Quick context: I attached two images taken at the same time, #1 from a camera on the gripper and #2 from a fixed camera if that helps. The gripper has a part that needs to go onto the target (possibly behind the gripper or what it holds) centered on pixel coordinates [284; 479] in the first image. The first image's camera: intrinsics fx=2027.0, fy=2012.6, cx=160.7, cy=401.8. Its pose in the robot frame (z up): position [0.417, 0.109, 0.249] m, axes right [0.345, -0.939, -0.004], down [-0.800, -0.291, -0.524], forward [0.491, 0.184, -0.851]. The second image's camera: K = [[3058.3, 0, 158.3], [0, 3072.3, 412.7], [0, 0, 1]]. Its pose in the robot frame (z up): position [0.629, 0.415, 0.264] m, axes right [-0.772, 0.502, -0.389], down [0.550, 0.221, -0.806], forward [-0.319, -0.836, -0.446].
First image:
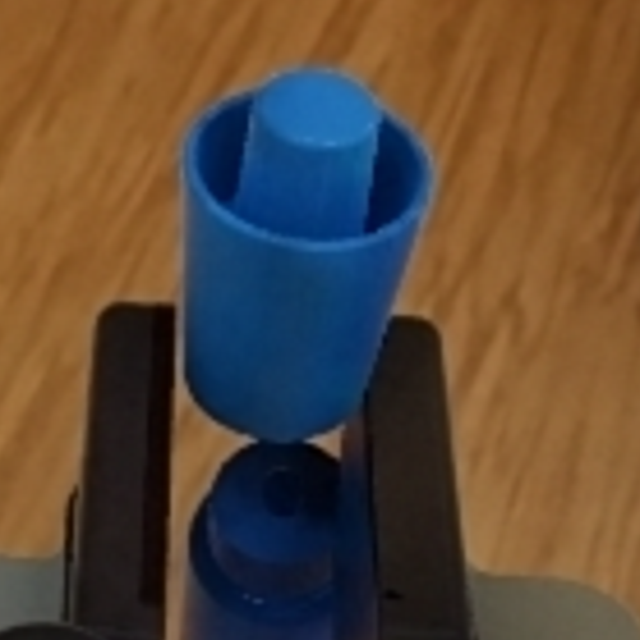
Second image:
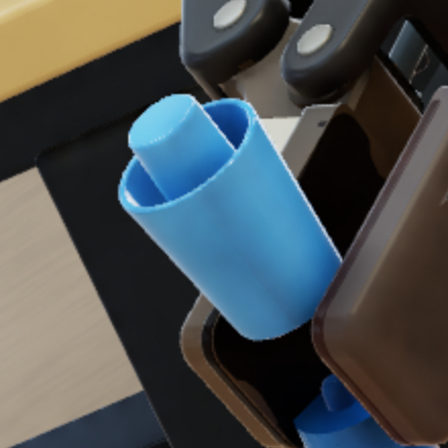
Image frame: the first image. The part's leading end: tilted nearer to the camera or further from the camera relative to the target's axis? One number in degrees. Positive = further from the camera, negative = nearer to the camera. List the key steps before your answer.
If it were straight, the part would be seen about 32° from end-on
It's seen about 44° from end-on
Its rear end leans 44 - 32 = 12° further from the camera, so its leading end points nearer to the camera
Answer: -12
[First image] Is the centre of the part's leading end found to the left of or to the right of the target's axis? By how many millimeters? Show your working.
Leading end at (273,375), target at (284,479)
Gap along the axis ≈ 13.0 mm
Pushed straight on, it lands at (267,458)
Its miss has a component of 19.4 px to the left
Scale that way ≈ 11.98 px/mm
Offset = 19.4 / 11.98 = 1.6 mm
Answer: left, 1.6 mm
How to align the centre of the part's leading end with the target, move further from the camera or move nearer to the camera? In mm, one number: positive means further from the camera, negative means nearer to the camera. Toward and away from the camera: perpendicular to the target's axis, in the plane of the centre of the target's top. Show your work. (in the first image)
The first image: leading end at (273,375), target at (284,479)
The second image: leading end at (290,295), target at (332,378)
Let g be the gap along the axis, d the offset away from the first image's camera, and s the offset to the right in the first image
s ≈ -1.6 mm
In the first image it looks 8.1 mm out along the axis: 0.49 g + 0.87 d + 0.01 s = 8.1
In the second image it looks 10.4 mm out along the axis: 0.89 g - 0.29 d + 0.36 s = 10.4
Solving: g = 13.0 mm, d = 2.0 mm
Answer: -2.0
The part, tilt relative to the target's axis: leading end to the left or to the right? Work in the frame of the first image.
left
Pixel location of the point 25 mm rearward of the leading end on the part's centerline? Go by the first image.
(313,131)
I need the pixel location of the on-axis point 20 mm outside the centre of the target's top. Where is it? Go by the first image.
(297,349)
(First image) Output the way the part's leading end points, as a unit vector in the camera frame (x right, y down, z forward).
[-0.07, 0.67, 0.73]
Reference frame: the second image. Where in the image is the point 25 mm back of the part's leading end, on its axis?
(171,134)
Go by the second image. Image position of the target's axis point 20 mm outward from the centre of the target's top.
(267,233)
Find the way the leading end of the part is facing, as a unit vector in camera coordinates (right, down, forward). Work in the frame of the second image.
[0.54, 0.68, 0.50]
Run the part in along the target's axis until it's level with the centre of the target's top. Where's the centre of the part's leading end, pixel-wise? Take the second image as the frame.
(332,389)
